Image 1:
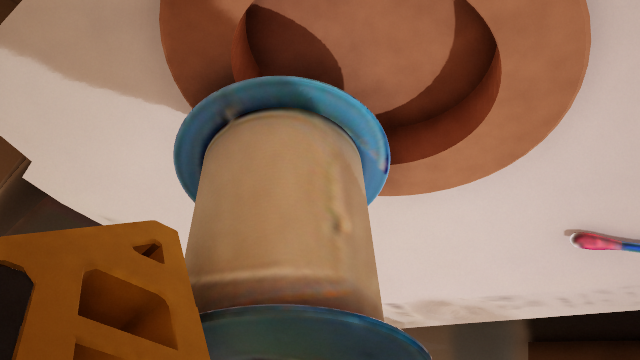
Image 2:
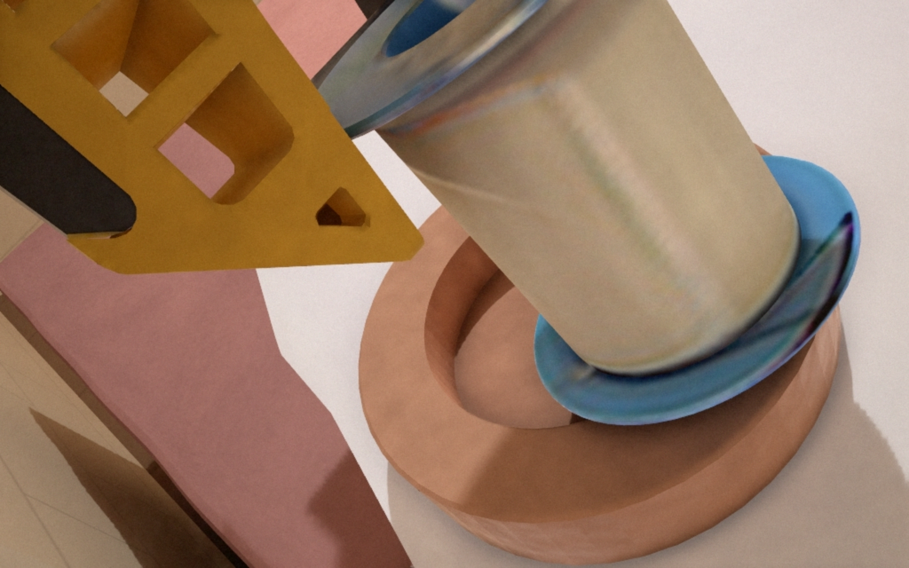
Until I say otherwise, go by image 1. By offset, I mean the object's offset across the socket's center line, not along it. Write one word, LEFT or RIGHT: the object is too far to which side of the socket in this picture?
LEFT

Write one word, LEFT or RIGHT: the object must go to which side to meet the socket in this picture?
RIGHT

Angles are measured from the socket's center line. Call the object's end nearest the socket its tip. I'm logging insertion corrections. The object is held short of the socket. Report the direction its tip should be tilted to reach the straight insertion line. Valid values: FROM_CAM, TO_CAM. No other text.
TO_CAM

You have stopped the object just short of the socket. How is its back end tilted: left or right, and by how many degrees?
Right, 9.5°

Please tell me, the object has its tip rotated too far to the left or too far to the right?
Too far to the left.

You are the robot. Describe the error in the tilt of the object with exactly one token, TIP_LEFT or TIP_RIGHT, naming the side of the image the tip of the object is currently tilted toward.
TIP_LEFT

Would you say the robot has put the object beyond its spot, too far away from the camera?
Yes
